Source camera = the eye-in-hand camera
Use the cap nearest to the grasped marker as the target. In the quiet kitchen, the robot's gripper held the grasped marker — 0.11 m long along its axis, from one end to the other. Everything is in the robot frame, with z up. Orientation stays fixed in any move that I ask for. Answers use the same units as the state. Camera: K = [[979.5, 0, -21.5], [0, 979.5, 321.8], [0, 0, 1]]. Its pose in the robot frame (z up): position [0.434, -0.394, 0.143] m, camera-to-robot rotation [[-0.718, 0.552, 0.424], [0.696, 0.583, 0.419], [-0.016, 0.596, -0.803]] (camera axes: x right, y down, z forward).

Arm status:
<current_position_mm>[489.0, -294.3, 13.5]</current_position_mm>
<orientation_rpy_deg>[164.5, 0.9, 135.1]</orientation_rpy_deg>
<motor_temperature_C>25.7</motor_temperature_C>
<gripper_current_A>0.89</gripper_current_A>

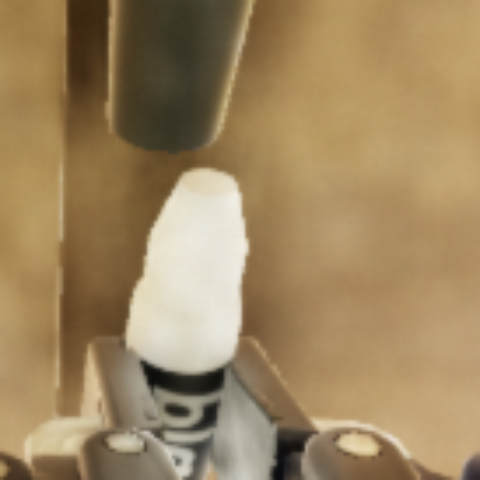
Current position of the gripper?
[489.0, -294.3, 13.5]

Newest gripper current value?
0.89 A

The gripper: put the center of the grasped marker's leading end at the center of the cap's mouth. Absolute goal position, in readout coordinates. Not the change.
[488.2, -306.0, 14.0]
